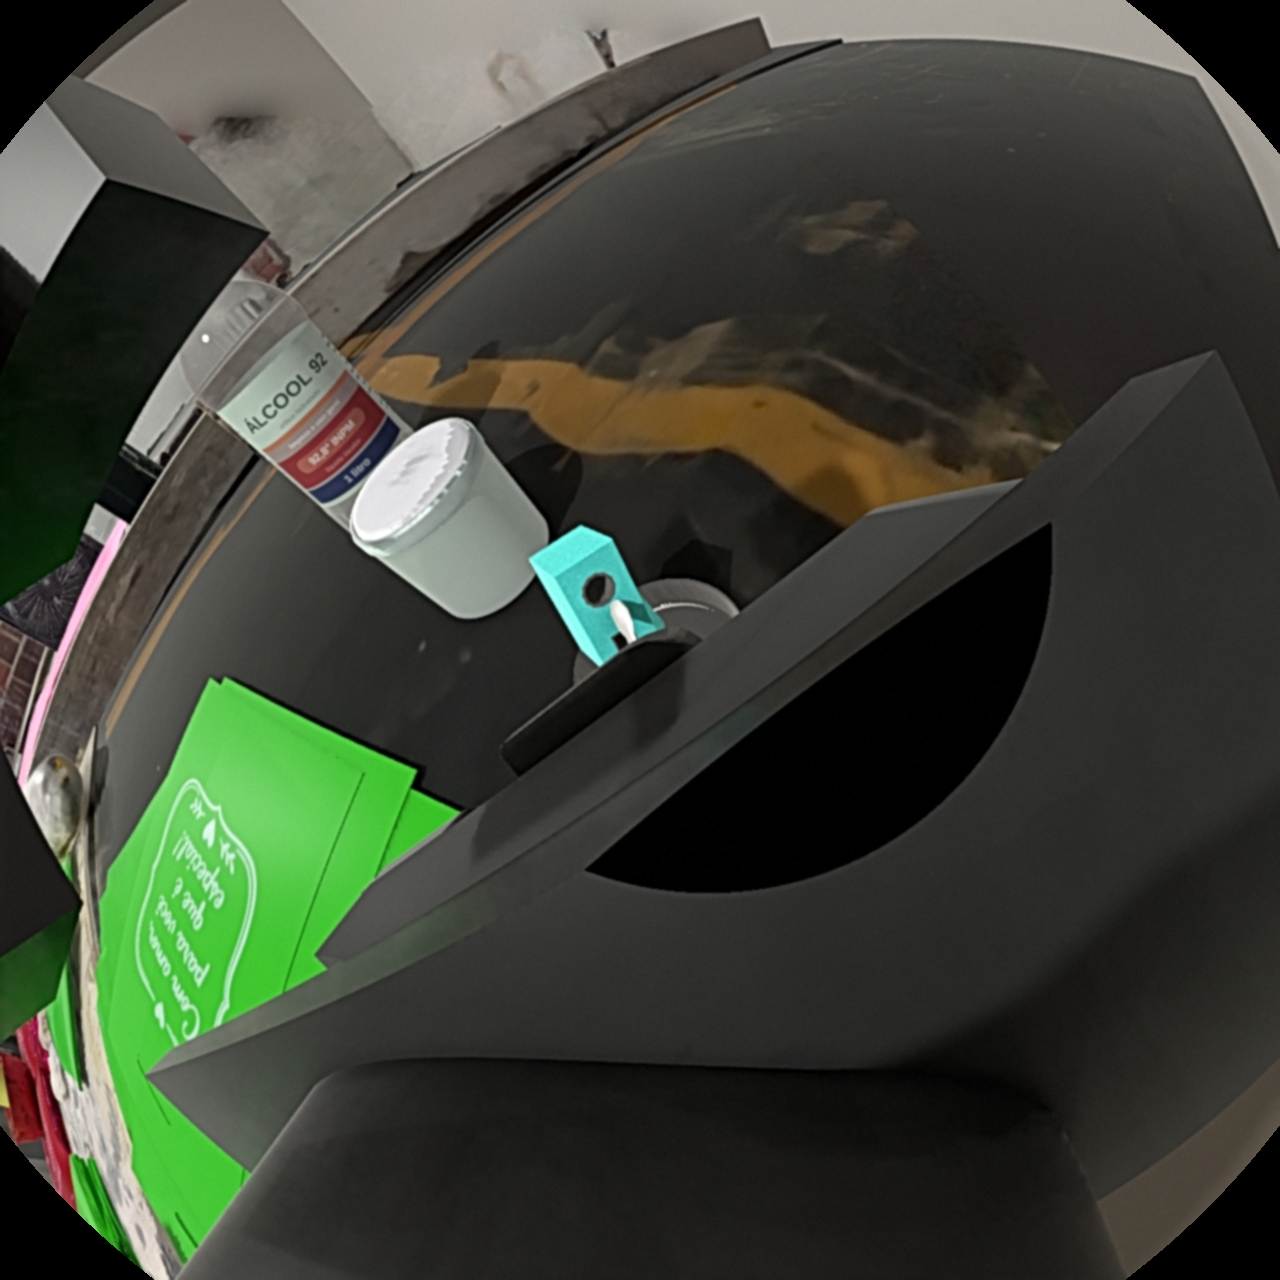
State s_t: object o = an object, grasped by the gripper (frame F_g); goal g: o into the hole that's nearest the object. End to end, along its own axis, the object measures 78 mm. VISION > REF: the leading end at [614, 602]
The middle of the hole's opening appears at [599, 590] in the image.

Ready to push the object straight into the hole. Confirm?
No. Tilt the object's rear end 10 degrees right and 16 degrees up in the image, pivoting on its leading end. Shift the object 4.7 mm left and 4.4 mm up in the image. Then guide it straight in.
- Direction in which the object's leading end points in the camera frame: [-0.29, -0.60, 0.74]
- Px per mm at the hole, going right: 3.2
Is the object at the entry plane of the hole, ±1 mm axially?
Yes
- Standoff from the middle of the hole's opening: 0.5 mm
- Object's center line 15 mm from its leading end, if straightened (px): [638, 618]
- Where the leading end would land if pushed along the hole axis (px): [614, 602]
